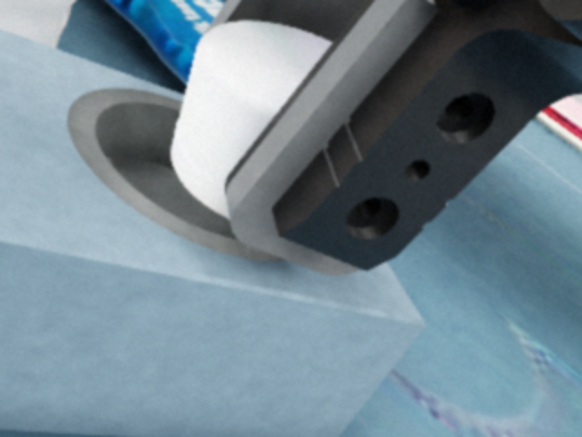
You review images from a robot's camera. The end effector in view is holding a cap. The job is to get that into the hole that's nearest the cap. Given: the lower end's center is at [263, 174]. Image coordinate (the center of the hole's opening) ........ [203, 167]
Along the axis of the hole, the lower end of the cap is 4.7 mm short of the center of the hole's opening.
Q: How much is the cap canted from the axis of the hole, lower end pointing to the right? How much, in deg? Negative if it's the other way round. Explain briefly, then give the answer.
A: Lower end at [263, 174]
10 mm back along its center line: [284, 121]
If it were straight, that would be at [295, 122]
The difference has a component of 9.9 px to the left
At about 6.74 px/mm, that's 9.9 / 6.74 = 1.5 mm
Its upper end leans asin(1.5 / 10) = 9° that way, so its lower end points to the right
Final answer: 9
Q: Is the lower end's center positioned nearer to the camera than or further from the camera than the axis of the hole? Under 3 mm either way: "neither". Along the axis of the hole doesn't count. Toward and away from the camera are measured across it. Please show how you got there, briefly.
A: Lower end at [263, 174], hole at [203, 167]
Gap along the axis ≈ 4.7 mm
Pushed straight in, it lands at [249, 197]
Its miss has a component of 3.0 px nearer to the camera
Scale that way ≈ 2.73 px/mm
Offset = 3.0 / 2.73 = 1.1 mm
Final answer: neither
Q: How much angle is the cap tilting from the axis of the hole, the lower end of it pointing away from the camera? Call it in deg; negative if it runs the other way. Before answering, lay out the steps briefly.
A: Lower end at [263, 174]
10 mm back along its center line: [284, 121]
If it were straight, that would be at [295, 122]
The difference has a component of 3.4 px nearer to the camera
At about 2.17 px/mm, that's 3.4 / 2.17 = 1.6 mm
Its upper end leans asin(1.6 / 10) = 9° that way, so its lower end points further from the camera
Final answer: 9
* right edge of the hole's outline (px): [300, 223]
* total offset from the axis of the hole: 8.7 mm
